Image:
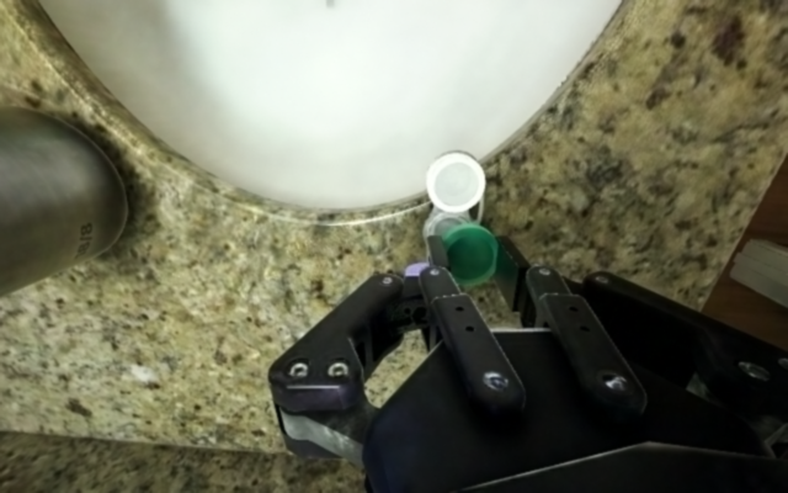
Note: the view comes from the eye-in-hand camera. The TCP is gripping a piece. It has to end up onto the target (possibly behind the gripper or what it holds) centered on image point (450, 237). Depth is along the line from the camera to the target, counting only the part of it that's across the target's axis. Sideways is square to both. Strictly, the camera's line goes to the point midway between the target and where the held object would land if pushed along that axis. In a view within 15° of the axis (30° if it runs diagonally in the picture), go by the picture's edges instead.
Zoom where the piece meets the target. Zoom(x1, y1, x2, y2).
zoom(370, 180, 510, 320)
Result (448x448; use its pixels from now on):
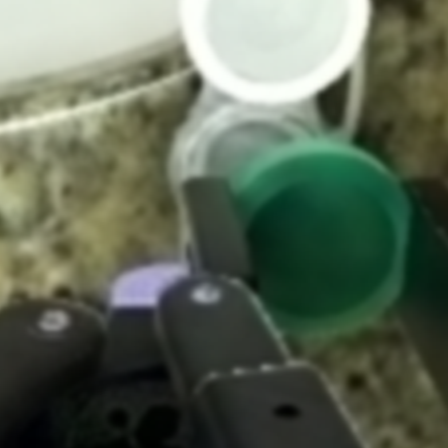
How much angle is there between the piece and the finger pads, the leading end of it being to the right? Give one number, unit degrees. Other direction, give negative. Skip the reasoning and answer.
0
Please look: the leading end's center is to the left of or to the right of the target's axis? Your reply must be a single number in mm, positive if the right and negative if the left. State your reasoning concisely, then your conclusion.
Leading end at [308, 228], target at [258, 182]
Gap along the axis ≈ 19.4 mm
Pushed straight on, it lands at [289, 184]
Its miss has a component of 27.9 px to the right
Scale that way ≈ 5.67 px/mm
Offset = 27.9 / 5.67 = 4.9 mm
So: 4.9
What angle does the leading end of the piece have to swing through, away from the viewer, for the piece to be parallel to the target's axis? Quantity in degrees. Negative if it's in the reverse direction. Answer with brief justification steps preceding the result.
If it were straight, the piece would be seen about 26° from end-on
It's seen about 24° from end-on
Its back end leans 26 - 24 = 2° toward the viewer, so its leading end points away from the viewer
So: -2
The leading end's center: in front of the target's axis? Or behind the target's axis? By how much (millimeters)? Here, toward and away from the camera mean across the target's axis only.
Behind, 2.5 mm
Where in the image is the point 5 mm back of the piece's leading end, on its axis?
[313, 240]
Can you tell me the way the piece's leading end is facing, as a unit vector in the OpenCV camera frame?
[0.03, -0.35, 0.94]
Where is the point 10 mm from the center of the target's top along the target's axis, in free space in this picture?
[266, 203]
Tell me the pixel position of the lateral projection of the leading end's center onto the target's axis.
[274, 226]
